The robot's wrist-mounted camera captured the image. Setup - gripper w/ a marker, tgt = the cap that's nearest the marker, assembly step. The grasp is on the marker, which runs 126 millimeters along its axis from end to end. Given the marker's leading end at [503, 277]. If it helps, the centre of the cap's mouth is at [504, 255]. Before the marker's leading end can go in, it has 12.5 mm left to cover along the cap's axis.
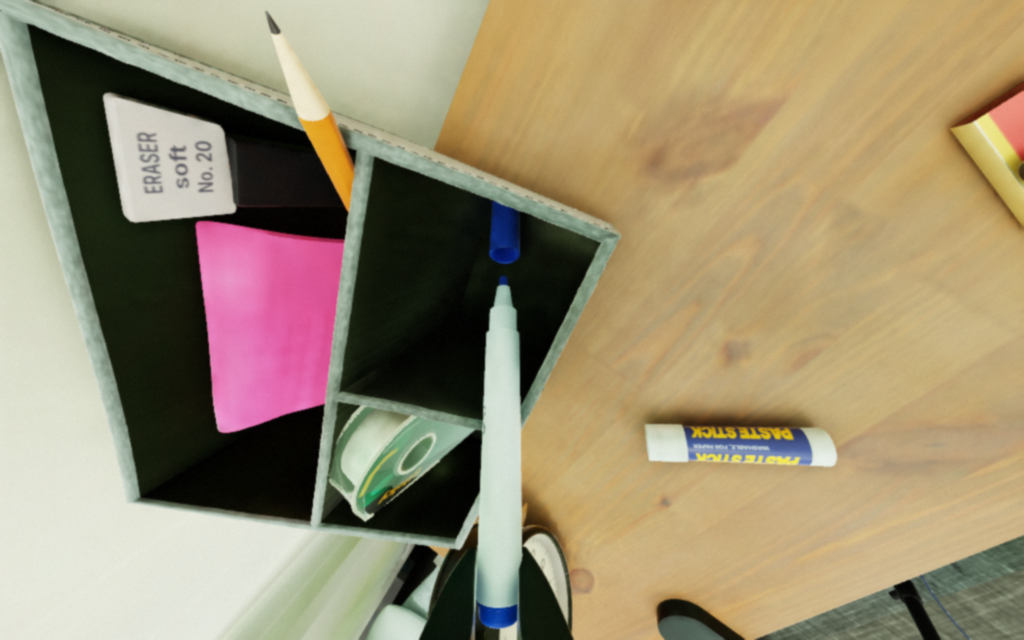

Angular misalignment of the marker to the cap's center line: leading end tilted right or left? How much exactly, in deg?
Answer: 0°
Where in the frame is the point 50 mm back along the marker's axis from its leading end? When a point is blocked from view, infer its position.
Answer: [502, 381]
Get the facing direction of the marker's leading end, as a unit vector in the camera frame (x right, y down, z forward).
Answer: [0.00, -0.91, 0.40]
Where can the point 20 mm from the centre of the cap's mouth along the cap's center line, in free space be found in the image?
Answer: [503, 291]
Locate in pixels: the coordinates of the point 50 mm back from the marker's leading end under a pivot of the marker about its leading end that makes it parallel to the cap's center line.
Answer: [501, 382]
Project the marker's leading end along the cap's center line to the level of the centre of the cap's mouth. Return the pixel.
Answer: [504, 254]
